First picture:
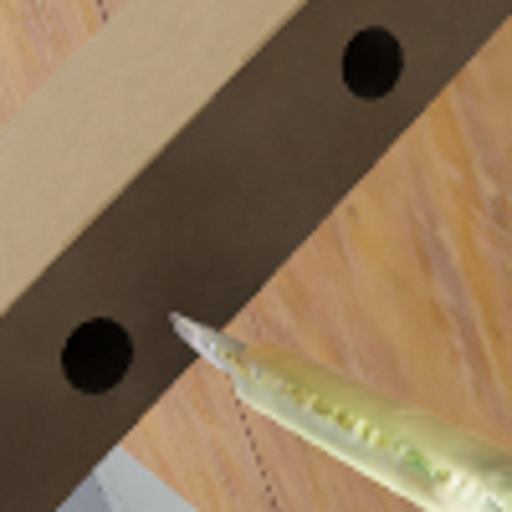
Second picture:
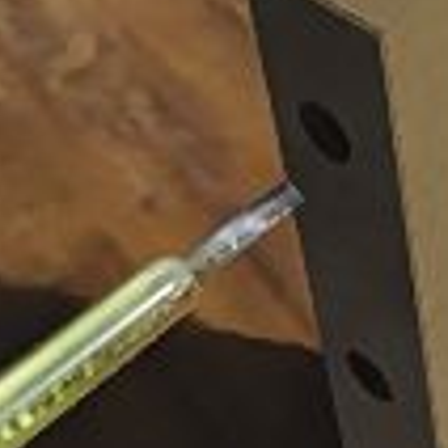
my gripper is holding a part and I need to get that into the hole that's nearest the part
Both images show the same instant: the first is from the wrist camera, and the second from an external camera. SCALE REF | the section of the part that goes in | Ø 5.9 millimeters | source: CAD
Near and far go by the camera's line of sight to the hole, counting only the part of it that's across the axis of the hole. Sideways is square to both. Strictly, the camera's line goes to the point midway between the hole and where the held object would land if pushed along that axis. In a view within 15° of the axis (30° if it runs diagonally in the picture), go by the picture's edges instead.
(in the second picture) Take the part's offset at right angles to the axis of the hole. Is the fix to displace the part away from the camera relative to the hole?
No
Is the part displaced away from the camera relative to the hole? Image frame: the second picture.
Yes
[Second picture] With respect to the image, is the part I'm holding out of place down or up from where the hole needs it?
down
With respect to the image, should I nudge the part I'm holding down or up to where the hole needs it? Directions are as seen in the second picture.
up
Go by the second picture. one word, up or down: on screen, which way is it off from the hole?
down
